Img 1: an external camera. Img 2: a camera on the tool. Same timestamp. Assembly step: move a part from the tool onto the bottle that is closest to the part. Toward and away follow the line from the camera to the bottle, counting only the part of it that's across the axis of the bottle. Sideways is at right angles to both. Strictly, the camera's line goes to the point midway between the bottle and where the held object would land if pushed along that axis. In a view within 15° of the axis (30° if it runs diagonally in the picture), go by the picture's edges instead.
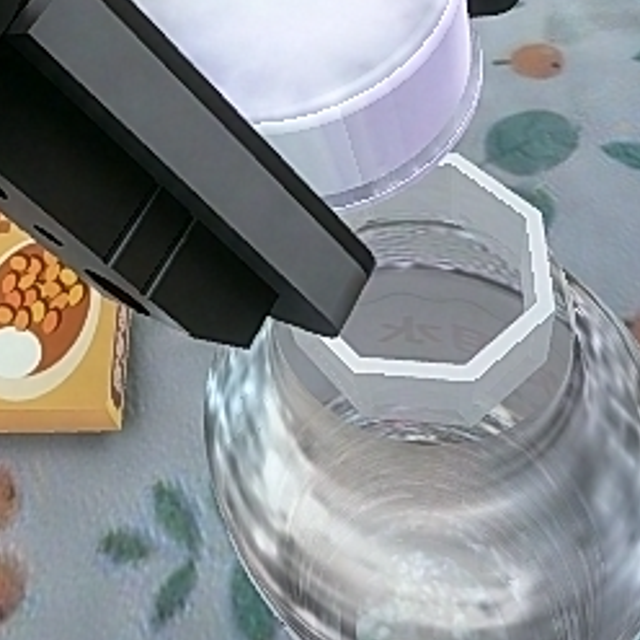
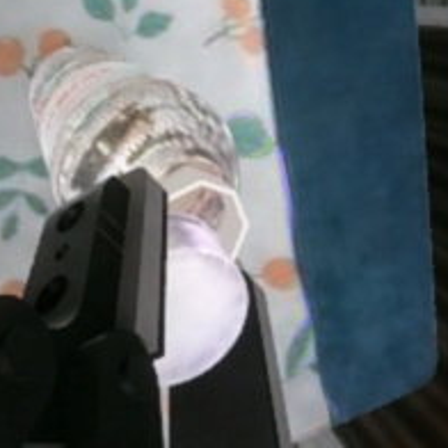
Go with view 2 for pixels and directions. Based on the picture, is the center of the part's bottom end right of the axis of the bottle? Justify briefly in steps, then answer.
Leading end at (155, 278), bottle at (199, 231)
Gap along the axis ≈ 12.3 mm
Pushed straight on, it lands at (141, 252)
Its miss has a component of 59.6 px left
Scale that way ≈ 4.29 px/mm
Offset = 59.6 / 4.29 = 13.9 mm
So: no

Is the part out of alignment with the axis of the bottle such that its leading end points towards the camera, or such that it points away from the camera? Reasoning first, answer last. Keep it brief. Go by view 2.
Leading end at (155, 278)
10 mm back along its center line: (171, 309)
If it were straight, that would be at (169, 304)
The difference has a component of 4.9 px away from the camera
At about 4.46 px/mm, that's 4.9 / 4.46 = 1.1 mm
Its rear end leans asin(1.1 / 10) = 6° that way, so its leading end points towards the camera
So: towards
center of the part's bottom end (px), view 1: (309, 80)
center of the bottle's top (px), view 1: (408, 253)
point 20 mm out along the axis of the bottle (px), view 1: (397, 124)
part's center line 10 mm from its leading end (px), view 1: (284, 13)
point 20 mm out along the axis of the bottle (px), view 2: (233, 272)
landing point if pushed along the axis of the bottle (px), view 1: (324, 154)
